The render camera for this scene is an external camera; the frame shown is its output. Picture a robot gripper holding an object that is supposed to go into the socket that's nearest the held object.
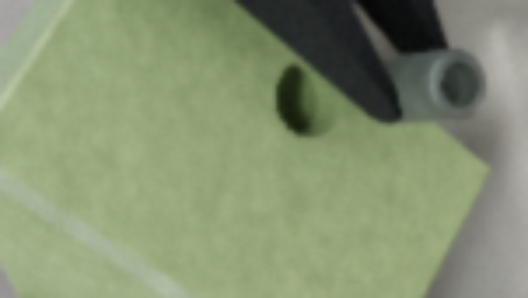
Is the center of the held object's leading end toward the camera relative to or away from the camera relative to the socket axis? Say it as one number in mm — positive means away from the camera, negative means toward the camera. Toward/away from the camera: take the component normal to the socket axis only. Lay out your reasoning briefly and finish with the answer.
Leading end at x=397, y=89, socket at x=310, y=98
Gap along the axis ≈ 18.7 mm
Pushed straight in, it lands at x=331, y=96
Its miss has a component of 21.3 px away from the camera
Scale that way ≈ 5.62 px/mm
Offset = 21.3 / 5.62 = 3.8 mm
=> 3.8
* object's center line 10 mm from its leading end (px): x=439, y=86
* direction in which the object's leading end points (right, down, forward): [-0.47, -0.01, 0.88]
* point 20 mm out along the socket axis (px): x=379, y=91
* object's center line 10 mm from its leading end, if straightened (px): x=438, y=86
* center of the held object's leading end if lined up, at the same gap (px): x=374, y=92
